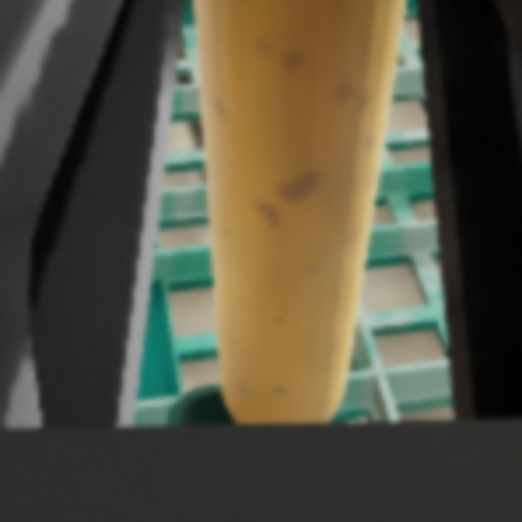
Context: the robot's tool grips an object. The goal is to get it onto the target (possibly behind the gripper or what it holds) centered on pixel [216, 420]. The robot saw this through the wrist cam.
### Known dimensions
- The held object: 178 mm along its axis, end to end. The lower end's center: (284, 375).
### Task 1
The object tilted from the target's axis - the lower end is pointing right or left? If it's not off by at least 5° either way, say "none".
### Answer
none
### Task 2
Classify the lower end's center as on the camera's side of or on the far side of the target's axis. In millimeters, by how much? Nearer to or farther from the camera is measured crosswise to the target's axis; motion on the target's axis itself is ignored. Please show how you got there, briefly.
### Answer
Lower end at (284, 375), target at (216, 420)
Gap along the axis ≈ 9.6 mm
Pushed straight on, it lands at (281, 425)
Its miss has a component of 5.7 px towards the camera
Scale that way ≈ 4.79 px/mm
Offset = 5.7 / 4.79 = 1.2 mm
So: Camera's side, 1.2 mm
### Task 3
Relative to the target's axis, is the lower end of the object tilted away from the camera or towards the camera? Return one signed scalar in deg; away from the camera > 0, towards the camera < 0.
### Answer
33
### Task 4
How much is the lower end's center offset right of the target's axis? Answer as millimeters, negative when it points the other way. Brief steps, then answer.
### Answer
Lower end at (284, 375), target at (216, 420)
Gap along the axis ≈ 9.6 mm
Pushed straight on, it lands at (281, 425)
Its miss has a component of 65.4 px right
Scale that way ≈ 6.36 px/mm
Offset = 65.4 / 6.36 = 10.3 mm
So: 10.3
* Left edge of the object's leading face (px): (220, 376)
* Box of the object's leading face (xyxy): [220, 311, 346, 443]
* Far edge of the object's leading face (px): (284, 310)
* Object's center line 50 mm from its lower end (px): (288, 264)
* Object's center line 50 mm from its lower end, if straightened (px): (296, 93)
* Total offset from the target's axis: 10.3 mm
